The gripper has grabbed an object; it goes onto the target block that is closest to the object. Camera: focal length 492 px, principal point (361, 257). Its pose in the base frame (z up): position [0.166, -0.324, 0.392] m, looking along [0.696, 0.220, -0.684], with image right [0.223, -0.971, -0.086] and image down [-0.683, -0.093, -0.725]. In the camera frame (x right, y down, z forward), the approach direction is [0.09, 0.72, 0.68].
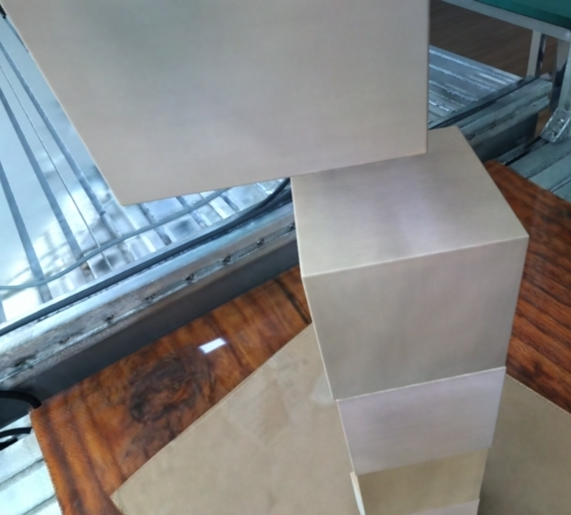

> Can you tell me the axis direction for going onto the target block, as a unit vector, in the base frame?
[0.00, 0.00, -1.00]
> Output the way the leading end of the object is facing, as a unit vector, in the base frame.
[0.06, 0.01, -1.00]
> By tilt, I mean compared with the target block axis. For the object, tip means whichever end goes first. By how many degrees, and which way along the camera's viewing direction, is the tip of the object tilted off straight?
4° away from the camera
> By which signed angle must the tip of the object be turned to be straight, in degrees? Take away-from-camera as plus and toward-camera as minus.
-4°
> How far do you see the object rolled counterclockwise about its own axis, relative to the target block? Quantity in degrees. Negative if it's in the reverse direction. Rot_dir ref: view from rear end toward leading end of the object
-1
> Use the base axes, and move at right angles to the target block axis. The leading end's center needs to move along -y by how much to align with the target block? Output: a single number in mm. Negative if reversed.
24
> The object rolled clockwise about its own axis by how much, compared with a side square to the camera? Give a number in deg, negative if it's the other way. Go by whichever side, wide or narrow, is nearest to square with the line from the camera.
5
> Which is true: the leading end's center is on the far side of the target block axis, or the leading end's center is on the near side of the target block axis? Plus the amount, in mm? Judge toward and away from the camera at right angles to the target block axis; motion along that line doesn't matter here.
Near side, 9 mm
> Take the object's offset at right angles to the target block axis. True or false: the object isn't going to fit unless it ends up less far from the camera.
False
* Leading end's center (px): (271, 103)
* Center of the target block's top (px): (392, 188)
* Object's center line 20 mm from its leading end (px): (249, 13)
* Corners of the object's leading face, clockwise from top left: (158, 66), (373, 31), (428, 154), (120, 208)
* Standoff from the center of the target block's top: 35 mm
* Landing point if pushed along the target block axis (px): (297, 219)
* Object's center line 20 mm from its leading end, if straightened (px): (250, 11)
